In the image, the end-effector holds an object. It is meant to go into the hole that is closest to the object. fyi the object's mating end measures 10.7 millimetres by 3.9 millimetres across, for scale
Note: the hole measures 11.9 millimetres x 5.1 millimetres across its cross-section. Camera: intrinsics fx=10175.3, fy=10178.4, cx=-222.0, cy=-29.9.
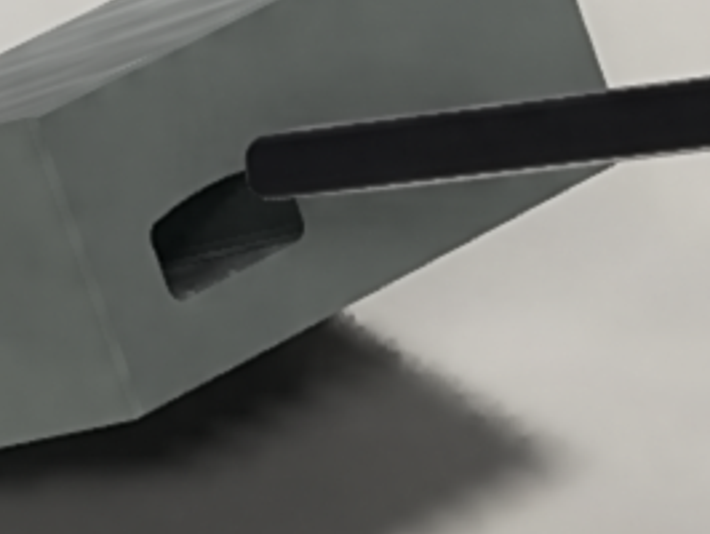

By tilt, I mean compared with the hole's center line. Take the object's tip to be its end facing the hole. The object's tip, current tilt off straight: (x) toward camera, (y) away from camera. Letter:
y
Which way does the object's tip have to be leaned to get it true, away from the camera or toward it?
Toward
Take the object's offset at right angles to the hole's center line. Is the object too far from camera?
No
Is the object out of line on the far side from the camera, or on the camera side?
On the camera side, 3.0 mm.
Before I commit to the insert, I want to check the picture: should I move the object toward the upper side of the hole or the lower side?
Move it toward the lower side in the picture.
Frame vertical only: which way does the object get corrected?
Toward the bottom
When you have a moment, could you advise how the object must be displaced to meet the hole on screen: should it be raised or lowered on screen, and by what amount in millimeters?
Lowered, 2.5 mm
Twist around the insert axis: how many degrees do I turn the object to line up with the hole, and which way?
15°, counterclockwise
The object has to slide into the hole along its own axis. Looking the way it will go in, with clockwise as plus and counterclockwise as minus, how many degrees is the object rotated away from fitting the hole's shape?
+15°
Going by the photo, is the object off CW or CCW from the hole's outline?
It's off 15° CW.
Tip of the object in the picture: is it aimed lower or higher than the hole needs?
higher
